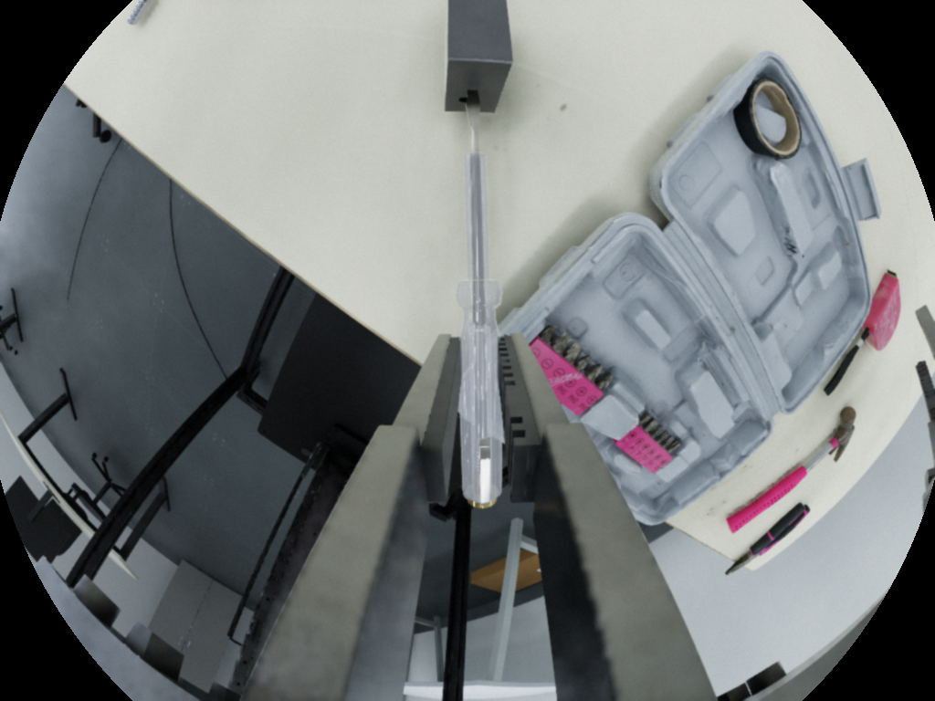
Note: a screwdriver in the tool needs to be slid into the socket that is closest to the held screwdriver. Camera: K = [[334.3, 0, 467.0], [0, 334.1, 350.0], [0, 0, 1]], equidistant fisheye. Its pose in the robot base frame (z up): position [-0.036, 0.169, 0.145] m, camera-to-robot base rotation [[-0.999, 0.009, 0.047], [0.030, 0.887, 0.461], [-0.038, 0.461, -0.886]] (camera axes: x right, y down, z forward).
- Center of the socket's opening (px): (467, 99)
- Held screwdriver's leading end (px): (472, 90)
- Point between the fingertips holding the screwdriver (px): (480, 354)
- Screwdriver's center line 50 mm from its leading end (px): (477, 245)
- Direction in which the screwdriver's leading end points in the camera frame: [-0.03, -0.98, -0.21]
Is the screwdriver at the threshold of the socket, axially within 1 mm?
Yes
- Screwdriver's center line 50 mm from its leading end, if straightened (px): (476, 244)
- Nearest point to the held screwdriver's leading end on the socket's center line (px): (467, 101)
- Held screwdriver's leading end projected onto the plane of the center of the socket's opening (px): (472, 88)
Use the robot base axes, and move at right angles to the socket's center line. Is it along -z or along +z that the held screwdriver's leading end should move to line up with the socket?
-z
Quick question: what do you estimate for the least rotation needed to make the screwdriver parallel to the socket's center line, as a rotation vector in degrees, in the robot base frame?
[2, 0, 0]
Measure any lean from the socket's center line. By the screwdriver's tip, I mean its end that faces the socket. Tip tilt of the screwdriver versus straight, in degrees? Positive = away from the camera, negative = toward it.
-2°
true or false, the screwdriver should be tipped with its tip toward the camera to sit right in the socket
false
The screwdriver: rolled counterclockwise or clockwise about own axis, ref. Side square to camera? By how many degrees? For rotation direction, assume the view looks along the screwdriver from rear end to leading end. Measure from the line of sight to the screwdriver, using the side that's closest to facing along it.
Hard to tell from this view: probably between 20 deg clockwise and 14 deg counterclockwise. I'd look again from closer, or from another side.
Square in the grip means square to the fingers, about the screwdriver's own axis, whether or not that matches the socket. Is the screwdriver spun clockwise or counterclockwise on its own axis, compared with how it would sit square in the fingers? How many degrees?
Can't tell exactly from this view: probably between 20 deg clockwise and 14 deg counterclockwise. A closer look or another angle would help.
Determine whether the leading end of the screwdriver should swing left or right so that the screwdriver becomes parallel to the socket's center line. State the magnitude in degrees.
0 deg
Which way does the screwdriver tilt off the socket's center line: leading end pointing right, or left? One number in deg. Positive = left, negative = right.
0
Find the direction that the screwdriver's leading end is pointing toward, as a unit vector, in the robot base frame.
[0.01, -0.97, -0.26]
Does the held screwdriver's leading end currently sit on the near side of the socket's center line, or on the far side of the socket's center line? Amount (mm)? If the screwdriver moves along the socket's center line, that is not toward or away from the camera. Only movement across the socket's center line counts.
Near side, 7 mm
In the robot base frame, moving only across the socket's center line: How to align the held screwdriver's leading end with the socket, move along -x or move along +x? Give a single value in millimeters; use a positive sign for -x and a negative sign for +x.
-2
